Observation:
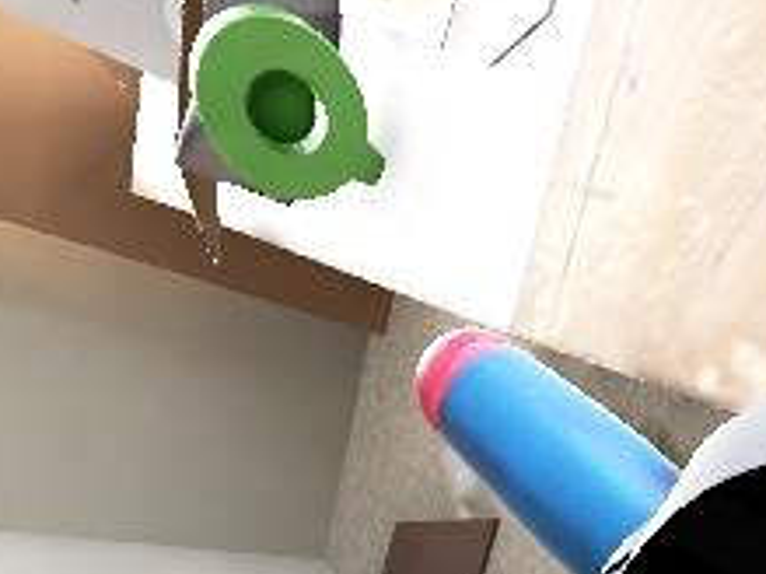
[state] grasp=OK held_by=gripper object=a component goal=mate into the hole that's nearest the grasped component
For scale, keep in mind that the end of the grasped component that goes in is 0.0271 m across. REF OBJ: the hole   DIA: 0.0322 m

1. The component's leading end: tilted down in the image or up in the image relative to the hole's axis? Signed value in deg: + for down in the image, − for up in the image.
-8
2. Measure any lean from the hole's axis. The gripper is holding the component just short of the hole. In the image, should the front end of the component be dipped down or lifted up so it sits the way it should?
down
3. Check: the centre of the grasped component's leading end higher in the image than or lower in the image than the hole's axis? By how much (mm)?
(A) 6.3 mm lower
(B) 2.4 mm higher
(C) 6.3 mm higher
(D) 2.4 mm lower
B
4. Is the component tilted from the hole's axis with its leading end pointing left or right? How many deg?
left, 14°
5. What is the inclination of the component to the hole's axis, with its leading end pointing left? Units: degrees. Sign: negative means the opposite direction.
14
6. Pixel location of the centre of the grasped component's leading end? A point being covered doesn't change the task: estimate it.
(454, 371)
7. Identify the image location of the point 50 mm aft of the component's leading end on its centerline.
(596, 497)
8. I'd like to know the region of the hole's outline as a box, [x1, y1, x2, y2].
[245, 69, 326, 156]
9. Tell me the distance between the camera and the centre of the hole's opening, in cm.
41.2 cm
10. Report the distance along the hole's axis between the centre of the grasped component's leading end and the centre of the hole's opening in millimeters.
Can't tell exactly when looking along the axis: about 236 to 279 mm. A look from the side would settle it.
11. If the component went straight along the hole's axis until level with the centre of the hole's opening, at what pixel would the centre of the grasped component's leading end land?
(276, 108)
